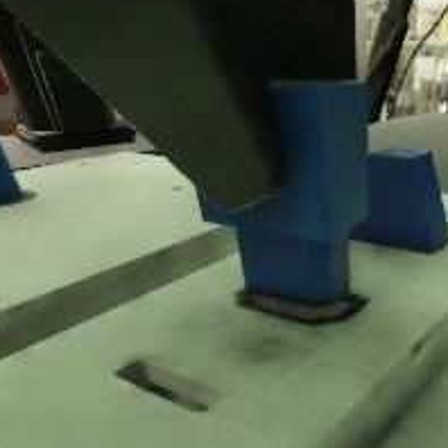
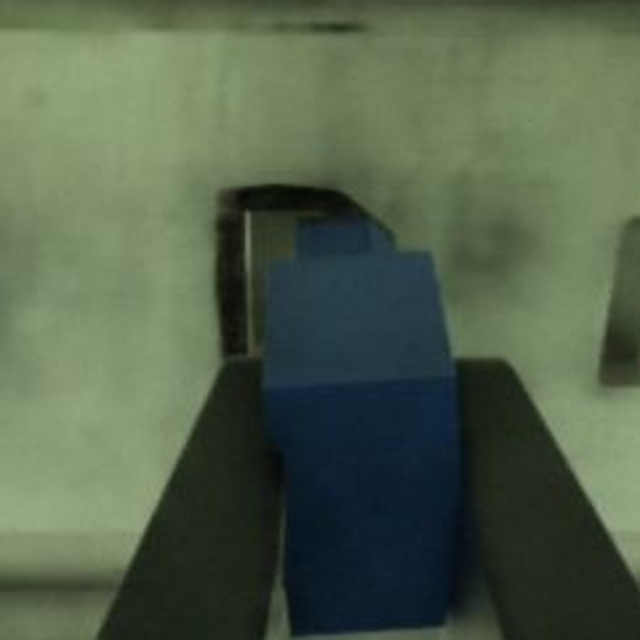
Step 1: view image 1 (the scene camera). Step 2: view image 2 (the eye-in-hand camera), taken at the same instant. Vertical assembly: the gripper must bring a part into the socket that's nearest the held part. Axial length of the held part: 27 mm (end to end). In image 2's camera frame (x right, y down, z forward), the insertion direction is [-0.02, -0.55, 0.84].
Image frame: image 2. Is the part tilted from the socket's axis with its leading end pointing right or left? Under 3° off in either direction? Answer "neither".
neither
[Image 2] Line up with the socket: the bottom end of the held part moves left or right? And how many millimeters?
Left, 4 mm
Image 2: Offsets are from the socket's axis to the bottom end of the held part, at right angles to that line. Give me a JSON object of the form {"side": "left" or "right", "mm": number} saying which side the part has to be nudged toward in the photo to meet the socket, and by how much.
{"side": "left", "mm": 4}
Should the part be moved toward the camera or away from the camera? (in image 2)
away from the camera
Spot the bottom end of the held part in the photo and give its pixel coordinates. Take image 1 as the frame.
[293, 290]
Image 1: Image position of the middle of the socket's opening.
[296, 300]
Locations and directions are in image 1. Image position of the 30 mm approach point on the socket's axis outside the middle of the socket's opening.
[275, 85]
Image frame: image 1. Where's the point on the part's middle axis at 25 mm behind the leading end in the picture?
[272, 100]
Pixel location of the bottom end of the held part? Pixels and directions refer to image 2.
[350, 303]
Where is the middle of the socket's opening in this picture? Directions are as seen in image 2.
[304, 307]
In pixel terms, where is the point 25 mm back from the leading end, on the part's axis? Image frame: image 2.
[366, 498]
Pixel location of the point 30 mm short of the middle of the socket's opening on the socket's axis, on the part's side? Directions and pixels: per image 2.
[304, 541]
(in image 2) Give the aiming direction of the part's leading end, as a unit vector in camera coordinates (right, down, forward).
[-0.03, -0.55, 0.84]
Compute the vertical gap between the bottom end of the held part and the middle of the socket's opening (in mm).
4 mm
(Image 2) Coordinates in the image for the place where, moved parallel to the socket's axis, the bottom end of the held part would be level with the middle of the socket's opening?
[348, 281]
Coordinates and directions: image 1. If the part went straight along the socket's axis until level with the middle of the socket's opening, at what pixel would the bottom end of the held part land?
[295, 312]
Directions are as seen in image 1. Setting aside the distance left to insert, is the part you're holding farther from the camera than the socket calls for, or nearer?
Nearer
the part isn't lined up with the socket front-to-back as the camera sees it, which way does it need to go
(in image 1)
back, away from the camera
